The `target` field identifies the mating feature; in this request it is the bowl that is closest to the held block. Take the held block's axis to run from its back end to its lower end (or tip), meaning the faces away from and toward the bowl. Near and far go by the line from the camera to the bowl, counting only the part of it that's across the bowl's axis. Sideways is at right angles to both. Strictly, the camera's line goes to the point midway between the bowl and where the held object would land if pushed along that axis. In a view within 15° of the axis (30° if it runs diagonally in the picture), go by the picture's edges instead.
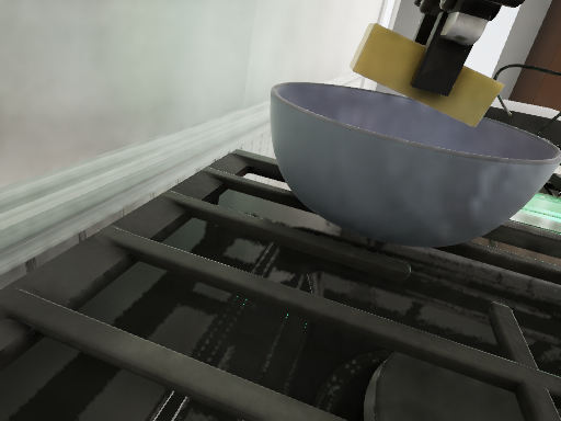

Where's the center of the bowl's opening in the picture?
x=405, y=113
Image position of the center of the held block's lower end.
x=409, y=96
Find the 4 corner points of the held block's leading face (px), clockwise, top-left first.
x=348, y=66, x=459, y=117, x=475, y=128, x=351, y=71
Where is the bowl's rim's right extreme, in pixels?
x=551, y=145
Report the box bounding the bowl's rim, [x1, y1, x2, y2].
[276, 85, 558, 159]
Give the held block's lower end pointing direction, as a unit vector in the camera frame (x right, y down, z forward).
[-0.38, 0.80, 0.47]
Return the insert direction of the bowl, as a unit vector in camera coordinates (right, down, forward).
[-0.16, 0.88, 0.45]
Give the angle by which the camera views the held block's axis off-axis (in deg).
86
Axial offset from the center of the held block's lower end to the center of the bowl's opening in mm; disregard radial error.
10.1 mm
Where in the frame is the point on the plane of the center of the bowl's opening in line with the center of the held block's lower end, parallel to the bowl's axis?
x=404, y=112
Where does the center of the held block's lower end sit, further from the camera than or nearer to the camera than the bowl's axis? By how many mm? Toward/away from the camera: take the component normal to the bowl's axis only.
Can't tell exactly from this view: probably between 14.0 mm nearer and 7.0 mm further. I'd look again from closer, or from another side.
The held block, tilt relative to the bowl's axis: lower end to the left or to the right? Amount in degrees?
13° left
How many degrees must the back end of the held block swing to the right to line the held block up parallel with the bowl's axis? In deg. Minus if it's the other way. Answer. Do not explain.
-13
